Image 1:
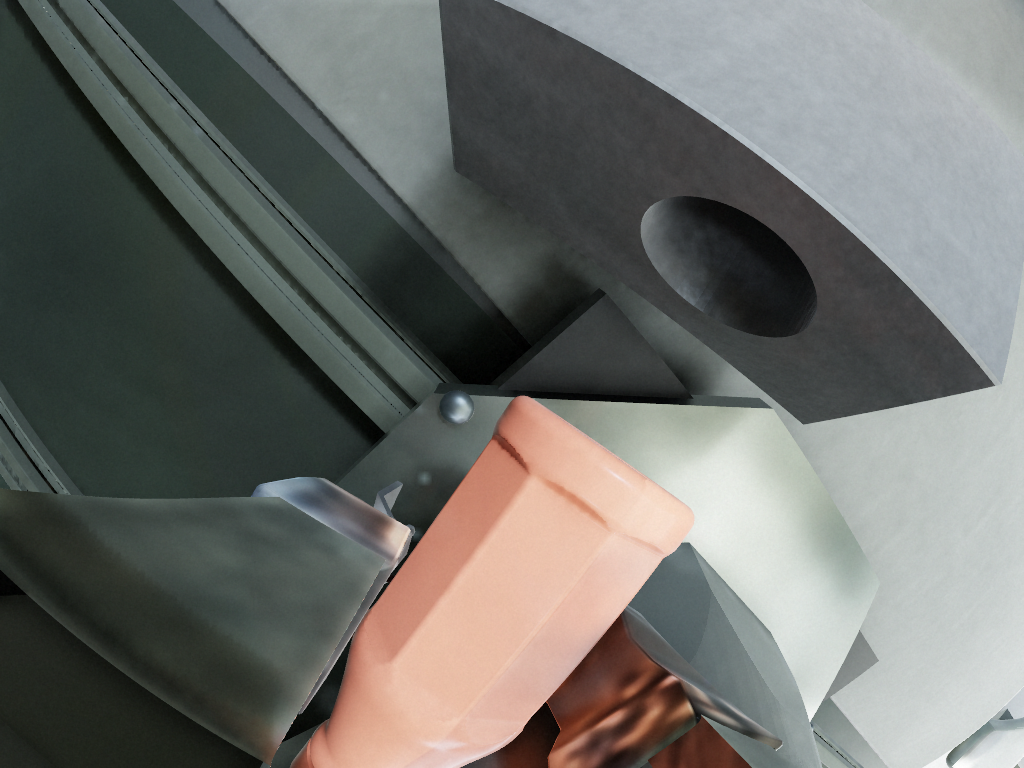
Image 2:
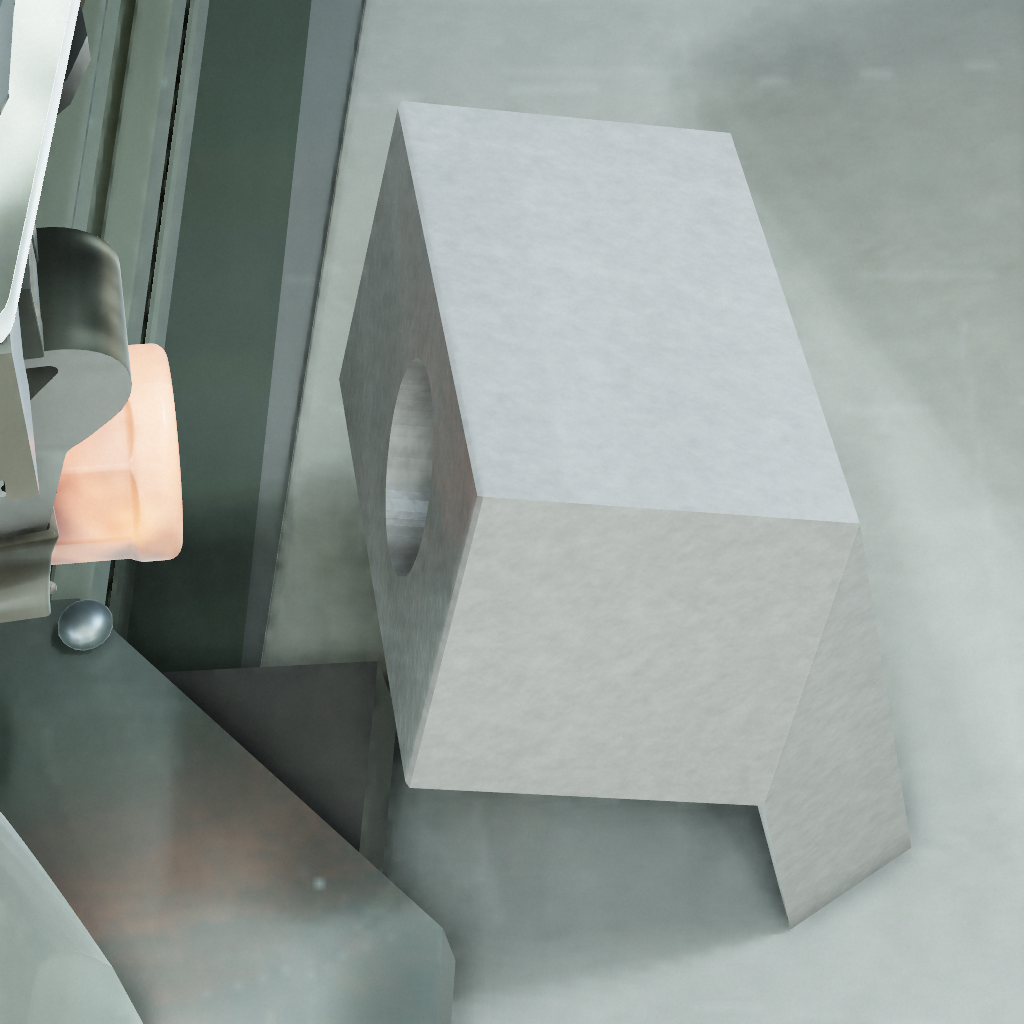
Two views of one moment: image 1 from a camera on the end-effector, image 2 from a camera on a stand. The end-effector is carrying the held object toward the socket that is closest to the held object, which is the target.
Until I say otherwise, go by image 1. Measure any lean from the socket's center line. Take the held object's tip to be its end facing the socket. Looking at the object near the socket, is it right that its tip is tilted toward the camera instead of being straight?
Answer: Yes
